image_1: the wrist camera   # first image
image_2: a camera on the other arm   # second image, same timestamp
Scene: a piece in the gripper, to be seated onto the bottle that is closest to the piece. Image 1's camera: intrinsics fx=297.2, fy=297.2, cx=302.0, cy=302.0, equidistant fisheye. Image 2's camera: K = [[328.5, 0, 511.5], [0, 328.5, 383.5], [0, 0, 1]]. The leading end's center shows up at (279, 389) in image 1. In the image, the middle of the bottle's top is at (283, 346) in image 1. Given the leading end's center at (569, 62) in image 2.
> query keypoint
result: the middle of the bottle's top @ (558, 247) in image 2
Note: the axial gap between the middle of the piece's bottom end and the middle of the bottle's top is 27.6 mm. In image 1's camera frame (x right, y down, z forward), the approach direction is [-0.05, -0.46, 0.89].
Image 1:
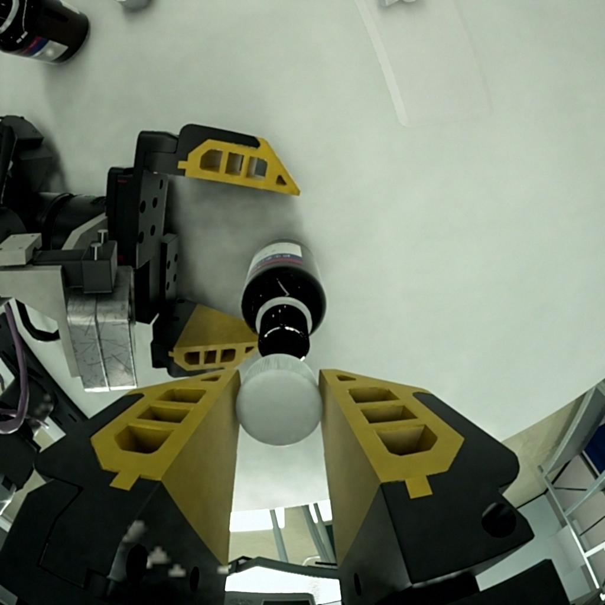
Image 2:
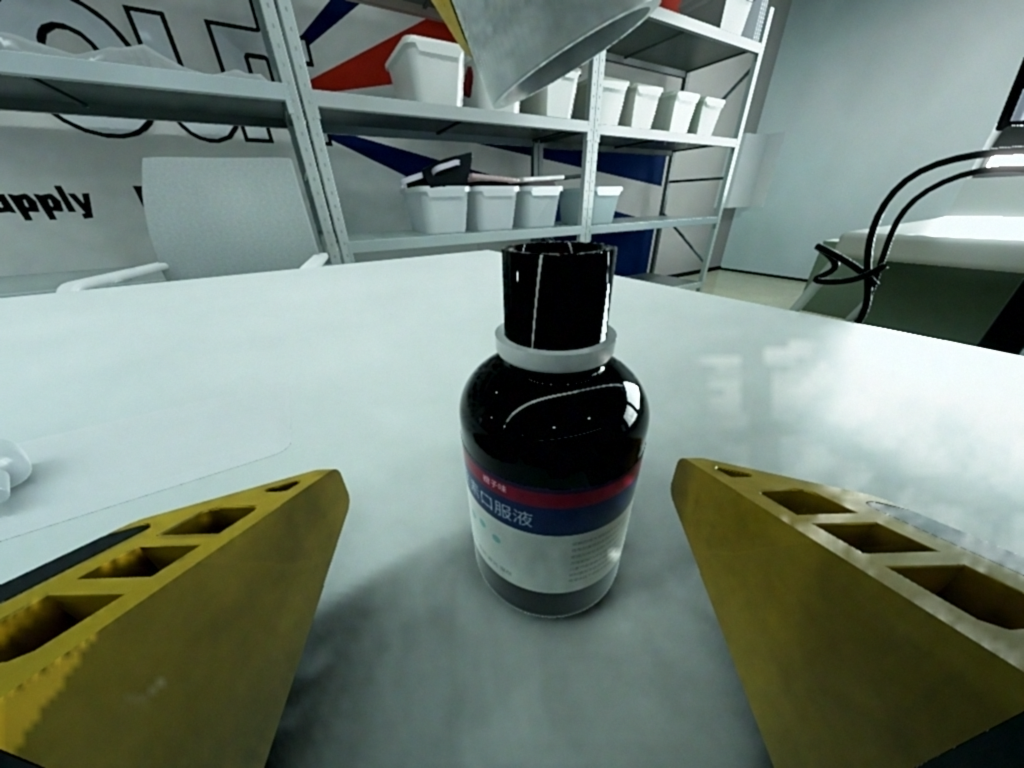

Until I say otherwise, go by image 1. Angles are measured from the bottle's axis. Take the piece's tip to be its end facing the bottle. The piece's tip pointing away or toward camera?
away
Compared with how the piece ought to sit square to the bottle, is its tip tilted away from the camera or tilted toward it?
Away from the camera
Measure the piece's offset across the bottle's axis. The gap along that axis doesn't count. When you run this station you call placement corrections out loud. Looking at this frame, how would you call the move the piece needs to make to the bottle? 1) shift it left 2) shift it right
2
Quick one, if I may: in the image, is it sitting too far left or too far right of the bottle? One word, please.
left
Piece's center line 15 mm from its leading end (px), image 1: (279, 405)
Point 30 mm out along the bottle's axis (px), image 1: (284, 394)
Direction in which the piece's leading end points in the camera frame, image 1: [-0.06, -0.06, 1.00]
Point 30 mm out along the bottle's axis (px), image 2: (566, 45)
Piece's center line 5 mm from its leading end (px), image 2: (558, 20)
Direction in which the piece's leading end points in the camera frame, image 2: [0.42, 0.75, 0.51]
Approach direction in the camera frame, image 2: [0.02, 0.88, 0.48]
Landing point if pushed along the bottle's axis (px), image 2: (560, 248)
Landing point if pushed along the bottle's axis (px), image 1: (280, 346)
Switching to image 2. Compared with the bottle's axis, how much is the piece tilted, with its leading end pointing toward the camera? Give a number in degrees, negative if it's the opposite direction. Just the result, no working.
-8
